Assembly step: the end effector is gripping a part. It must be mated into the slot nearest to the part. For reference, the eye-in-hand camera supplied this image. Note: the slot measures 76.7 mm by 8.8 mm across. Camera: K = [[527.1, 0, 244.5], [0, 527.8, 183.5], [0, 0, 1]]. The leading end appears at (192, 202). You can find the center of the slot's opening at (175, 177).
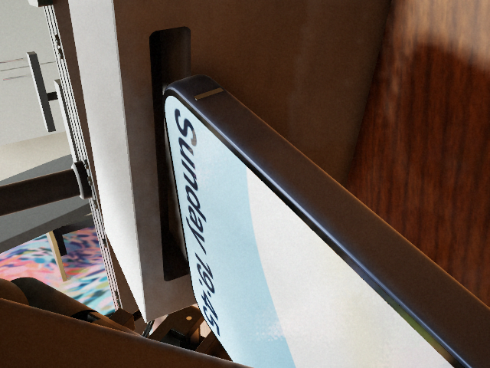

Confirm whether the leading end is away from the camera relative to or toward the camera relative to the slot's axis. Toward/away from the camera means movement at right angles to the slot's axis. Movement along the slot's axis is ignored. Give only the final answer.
Away
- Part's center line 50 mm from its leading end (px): (315, 353)
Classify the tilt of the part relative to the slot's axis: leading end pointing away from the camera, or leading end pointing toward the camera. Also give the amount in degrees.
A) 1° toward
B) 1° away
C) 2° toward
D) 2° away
D
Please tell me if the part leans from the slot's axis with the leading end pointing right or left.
Left
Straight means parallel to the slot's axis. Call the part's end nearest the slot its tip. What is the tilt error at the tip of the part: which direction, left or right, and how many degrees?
Left, 5°
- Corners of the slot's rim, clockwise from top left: (148, 31), (190, 25), (192, 272), (164, 282)
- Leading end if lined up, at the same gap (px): (182, 188)
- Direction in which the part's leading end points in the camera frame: [-0.52, -0.53, 0.67]
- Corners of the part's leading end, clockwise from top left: (157, 89), (192, 78), (216, 282), (191, 294)
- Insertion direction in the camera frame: [-0.46, -0.60, 0.65]
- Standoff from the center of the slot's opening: 4.6 mm
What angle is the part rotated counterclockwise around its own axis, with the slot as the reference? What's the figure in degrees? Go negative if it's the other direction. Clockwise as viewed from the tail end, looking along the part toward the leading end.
5
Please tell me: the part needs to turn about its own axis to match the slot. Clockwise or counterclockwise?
Clockwise
